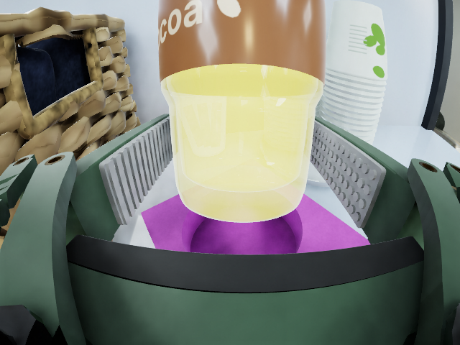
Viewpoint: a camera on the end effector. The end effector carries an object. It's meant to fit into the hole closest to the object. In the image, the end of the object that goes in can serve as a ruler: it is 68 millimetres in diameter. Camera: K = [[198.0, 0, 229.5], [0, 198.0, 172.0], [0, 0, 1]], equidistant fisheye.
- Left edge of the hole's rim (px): (182, 227)
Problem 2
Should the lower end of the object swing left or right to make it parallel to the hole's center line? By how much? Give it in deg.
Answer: Right, 5°
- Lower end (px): (240, 197)
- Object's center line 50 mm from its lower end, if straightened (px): (233, 107)
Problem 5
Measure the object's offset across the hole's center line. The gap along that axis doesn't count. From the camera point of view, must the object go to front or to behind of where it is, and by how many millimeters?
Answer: To front, 7.8 mm
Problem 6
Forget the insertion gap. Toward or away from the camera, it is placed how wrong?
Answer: Too far away from the camera
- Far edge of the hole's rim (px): (238, 184)
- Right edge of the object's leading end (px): (294, 197)
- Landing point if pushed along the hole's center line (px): (241, 214)
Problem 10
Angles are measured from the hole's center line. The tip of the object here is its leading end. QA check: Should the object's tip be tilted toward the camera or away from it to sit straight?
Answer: The tip should be tilted 23° away from the camera.
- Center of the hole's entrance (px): (241, 224)
